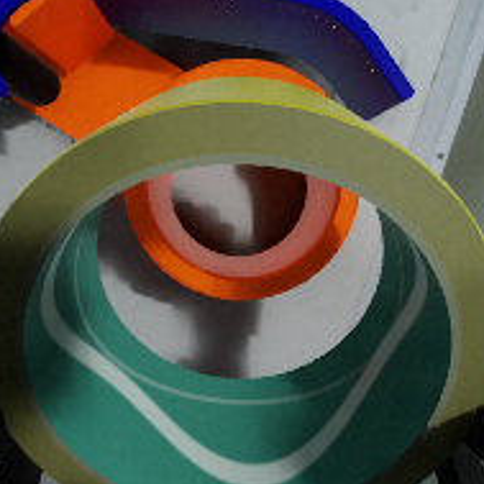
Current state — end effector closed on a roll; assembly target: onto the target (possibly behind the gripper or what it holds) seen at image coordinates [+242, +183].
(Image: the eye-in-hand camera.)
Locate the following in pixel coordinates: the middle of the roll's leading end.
(239, 265)
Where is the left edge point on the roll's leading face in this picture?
(63, 263)
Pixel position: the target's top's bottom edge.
(242, 300)
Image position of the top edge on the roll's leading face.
(238, 76)
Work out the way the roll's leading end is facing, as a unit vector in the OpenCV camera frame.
[0.01, -0.42, 0.91]
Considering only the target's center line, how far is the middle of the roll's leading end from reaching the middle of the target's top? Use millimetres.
Unclear from nearly end-on: probably 15 to 31 mm. A look from the side would settle it.
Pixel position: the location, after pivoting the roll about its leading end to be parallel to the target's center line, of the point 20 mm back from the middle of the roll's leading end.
(241, 276)
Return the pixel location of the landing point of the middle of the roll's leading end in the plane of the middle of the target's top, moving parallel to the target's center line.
(237, 255)
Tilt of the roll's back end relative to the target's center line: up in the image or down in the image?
Down
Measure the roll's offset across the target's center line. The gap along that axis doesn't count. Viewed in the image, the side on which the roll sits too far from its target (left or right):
Left
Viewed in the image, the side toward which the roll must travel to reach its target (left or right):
Right
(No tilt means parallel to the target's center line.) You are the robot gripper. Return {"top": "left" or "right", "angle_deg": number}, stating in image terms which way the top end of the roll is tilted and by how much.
{"top": "left", "angle_deg": 2}
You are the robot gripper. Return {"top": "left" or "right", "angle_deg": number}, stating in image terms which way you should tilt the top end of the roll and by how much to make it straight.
{"top": "right", "angle_deg": 2}
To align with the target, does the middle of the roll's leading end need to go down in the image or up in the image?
Up
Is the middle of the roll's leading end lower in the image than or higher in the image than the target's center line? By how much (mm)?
22.6 mm lower
